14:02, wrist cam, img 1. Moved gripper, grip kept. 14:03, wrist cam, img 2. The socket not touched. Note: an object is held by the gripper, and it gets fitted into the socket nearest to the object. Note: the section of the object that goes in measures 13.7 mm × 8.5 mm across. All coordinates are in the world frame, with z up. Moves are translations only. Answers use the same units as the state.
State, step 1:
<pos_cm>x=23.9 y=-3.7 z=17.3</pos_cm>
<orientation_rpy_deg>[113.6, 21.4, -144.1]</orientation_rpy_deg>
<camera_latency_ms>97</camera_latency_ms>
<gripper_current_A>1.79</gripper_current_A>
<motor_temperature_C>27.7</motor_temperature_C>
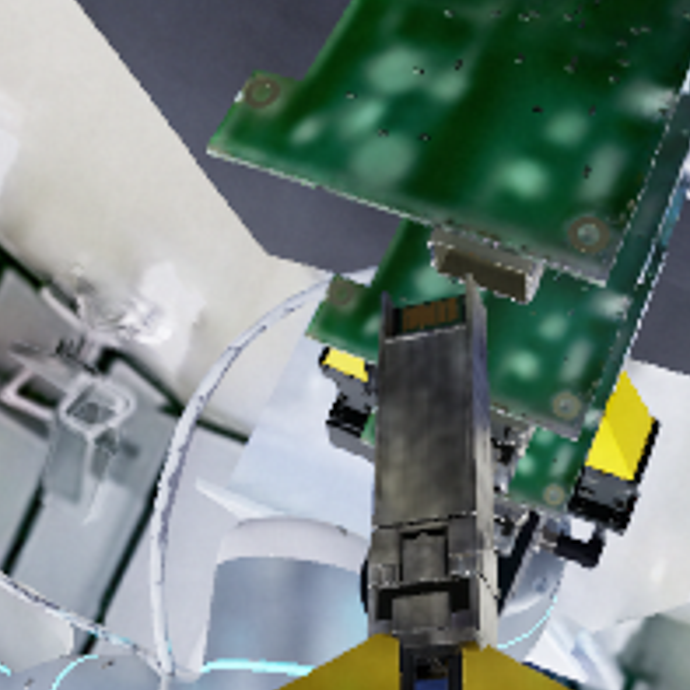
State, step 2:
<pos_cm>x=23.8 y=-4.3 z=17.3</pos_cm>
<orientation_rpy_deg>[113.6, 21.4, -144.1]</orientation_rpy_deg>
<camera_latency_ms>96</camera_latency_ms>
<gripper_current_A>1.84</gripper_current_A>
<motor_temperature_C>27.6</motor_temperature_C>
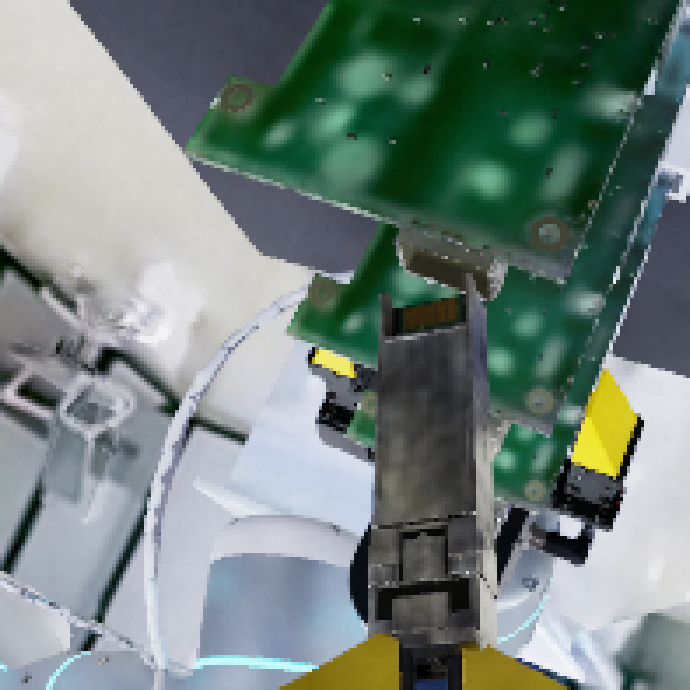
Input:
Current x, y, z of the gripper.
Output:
x=23.8 y=-4.3 z=17.3
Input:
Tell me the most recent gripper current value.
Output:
1.84 A
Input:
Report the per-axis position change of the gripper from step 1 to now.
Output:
x=-0.1 y=-0.6 z=0.0
